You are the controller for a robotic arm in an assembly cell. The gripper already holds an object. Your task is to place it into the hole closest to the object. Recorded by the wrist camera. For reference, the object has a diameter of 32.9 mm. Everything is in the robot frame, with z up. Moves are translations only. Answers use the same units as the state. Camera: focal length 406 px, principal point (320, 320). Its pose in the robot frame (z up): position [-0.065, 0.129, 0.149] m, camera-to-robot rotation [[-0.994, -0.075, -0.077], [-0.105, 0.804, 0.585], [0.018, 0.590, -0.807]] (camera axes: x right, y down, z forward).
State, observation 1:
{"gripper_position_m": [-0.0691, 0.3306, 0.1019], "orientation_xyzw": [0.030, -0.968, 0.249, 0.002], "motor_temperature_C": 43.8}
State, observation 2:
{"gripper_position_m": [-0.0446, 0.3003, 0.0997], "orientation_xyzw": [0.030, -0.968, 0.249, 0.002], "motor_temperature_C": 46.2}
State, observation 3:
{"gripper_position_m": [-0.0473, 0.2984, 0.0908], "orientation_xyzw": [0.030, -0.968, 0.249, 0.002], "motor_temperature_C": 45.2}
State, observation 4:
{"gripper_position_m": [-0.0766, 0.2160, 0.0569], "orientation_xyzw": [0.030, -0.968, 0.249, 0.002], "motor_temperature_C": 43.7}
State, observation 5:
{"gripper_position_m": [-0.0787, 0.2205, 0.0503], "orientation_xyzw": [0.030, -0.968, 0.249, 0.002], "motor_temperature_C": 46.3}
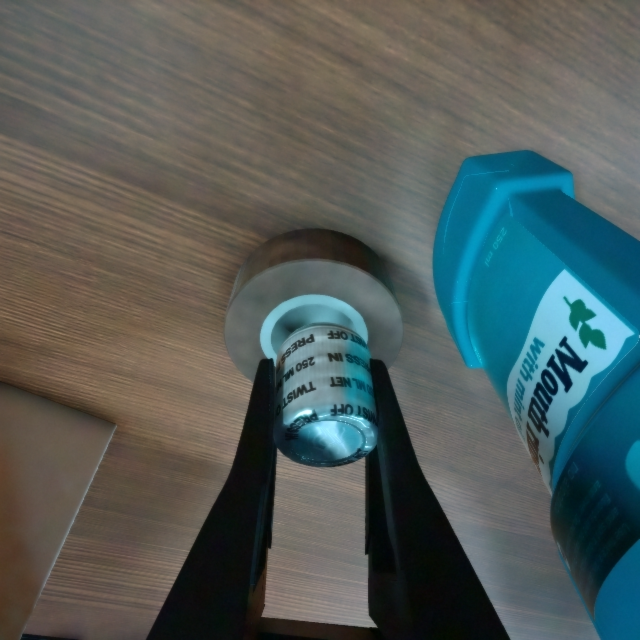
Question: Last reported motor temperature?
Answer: 46.3 C
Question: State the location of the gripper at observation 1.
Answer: [-0.0691, 0.3306, 0.1019]
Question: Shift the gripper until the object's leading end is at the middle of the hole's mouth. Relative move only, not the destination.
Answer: [0.0027, 0.0050, -0.0131]
